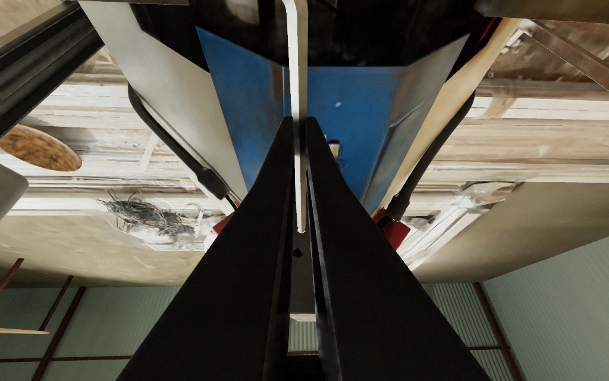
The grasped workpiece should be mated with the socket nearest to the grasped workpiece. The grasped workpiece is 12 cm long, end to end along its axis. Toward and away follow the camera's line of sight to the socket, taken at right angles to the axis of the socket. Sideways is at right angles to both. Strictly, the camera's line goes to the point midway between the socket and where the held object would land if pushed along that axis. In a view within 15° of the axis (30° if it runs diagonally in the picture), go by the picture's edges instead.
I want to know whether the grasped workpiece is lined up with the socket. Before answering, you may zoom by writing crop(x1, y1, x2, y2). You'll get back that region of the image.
crop(250, 180, 350, 280)
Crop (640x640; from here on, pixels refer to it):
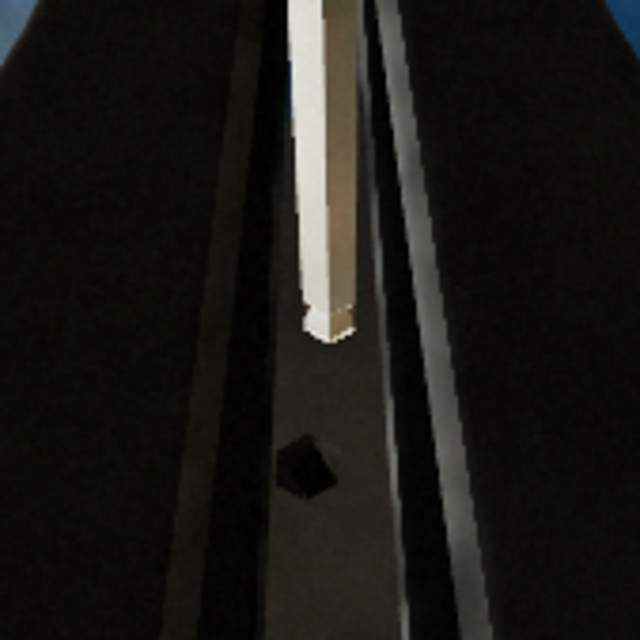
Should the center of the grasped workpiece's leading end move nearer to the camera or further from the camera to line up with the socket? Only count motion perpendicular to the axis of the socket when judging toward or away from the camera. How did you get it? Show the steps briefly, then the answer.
Leading end at (330, 324), socket at (307, 466)
Gap along the axis ≈ 13.1 mm
Pushed straight in, it lands at (354, 377)
Its miss has a component of 54.5 px further from the camera
Scale that way ≈ 8.97 px/mm
Offset = 54.5 / 8.97 = 6.1 mm
Answer: Nearer
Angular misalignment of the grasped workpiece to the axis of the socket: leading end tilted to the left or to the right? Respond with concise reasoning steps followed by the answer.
Leading end at (330, 324)
30 mm back along its center line: (326, 157)
If it were straight, that would be at (258, 168)
The difference has a component of 64.9 px to the right
At about 12.23 px/mm, that's 64.9 / 12.23 = 5.3 mm
Its rear end leans asin(5.3 / 30) = 10° that way, so its leading end points to the left
Answer: Left
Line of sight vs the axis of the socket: 23°
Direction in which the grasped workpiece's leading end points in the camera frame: [0.00, 0.60, 0.80]
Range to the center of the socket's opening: 15.3 cm
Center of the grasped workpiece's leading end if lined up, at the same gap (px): (278, 419)
